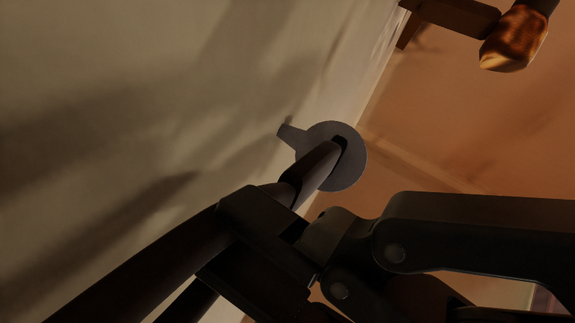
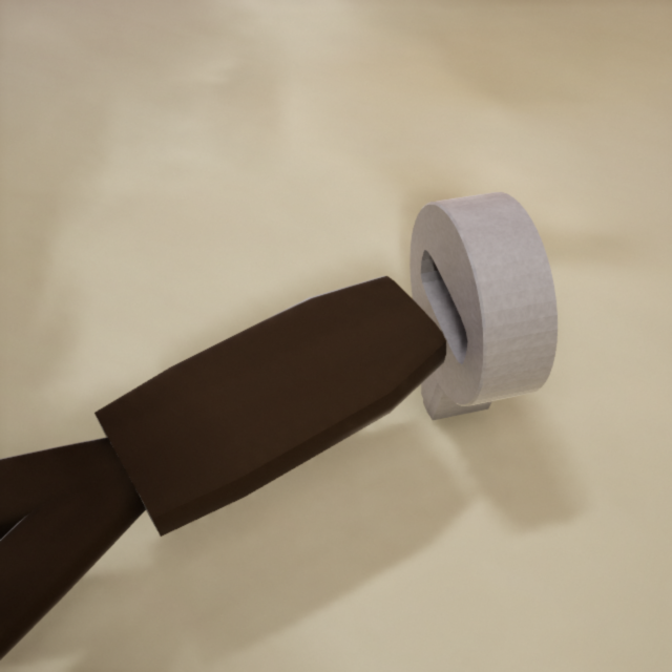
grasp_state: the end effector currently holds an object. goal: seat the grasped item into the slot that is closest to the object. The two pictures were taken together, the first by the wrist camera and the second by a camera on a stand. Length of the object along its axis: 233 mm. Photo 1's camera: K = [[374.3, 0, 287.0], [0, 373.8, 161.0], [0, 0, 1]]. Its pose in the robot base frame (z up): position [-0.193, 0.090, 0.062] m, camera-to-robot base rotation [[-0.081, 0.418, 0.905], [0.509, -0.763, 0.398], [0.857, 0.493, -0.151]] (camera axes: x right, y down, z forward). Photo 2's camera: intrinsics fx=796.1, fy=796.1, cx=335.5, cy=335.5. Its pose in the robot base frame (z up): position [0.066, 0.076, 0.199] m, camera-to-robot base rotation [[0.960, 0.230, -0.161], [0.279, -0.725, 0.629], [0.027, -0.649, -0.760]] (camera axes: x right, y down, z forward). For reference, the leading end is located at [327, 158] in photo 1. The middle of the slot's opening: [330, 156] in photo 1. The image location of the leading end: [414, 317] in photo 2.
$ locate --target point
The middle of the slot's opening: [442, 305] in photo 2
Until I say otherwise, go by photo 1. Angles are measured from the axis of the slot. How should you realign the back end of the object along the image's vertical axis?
Tilt it up

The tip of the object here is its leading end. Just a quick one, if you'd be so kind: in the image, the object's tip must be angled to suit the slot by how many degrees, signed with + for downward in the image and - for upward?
+15°

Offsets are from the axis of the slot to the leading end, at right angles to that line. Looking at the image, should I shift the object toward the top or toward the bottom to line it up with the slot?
Shift it toward the top of the image.

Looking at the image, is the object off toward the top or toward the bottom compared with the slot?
It's off toward the bottom of the image.
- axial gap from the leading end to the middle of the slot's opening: 8.4 mm
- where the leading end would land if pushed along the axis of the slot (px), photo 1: [328, 158]
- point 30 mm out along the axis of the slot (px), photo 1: [327, 157]
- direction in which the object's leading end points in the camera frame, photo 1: [0.40, -0.30, 0.87]

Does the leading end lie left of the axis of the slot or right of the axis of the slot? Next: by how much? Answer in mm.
left, 1.4 mm
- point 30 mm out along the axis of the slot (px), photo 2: [332, 325]

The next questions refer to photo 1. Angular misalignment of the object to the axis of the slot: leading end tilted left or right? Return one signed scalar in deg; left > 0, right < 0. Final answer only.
-13

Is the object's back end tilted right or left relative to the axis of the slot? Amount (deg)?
left, 13°
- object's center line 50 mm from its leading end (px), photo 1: [302, 182]
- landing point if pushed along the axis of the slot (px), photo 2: [444, 311]
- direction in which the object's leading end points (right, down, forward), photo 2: [0.82, -0.46, 0.34]
